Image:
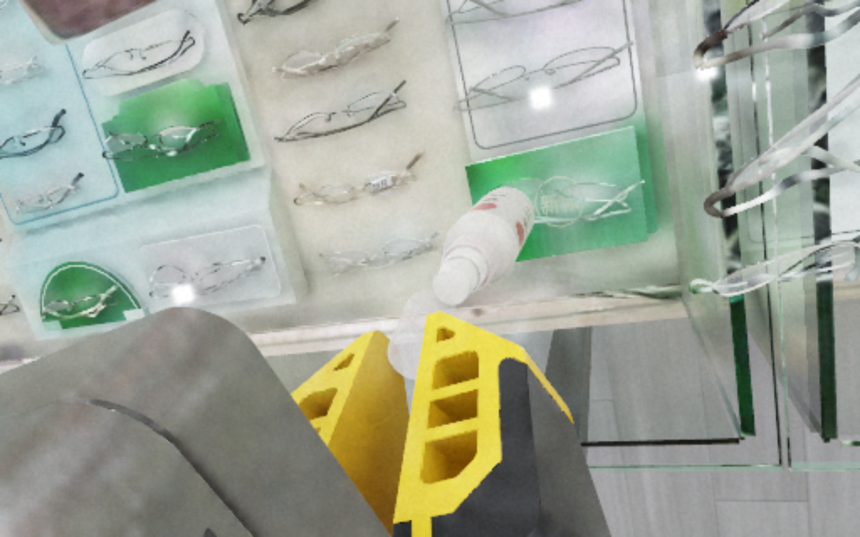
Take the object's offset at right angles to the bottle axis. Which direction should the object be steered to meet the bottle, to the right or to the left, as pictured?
It should be steered to the right.

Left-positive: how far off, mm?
4.1 mm

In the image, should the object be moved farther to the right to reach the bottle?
Yes

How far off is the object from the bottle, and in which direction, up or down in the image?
5.9 mm down

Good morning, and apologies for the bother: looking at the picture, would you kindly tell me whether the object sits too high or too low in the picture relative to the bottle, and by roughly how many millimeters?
Too low, by 5.9 mm

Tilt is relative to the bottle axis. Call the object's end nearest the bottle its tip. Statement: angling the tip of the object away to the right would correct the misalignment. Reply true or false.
true

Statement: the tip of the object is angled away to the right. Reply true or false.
false

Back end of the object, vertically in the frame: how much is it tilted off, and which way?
7.3°, down
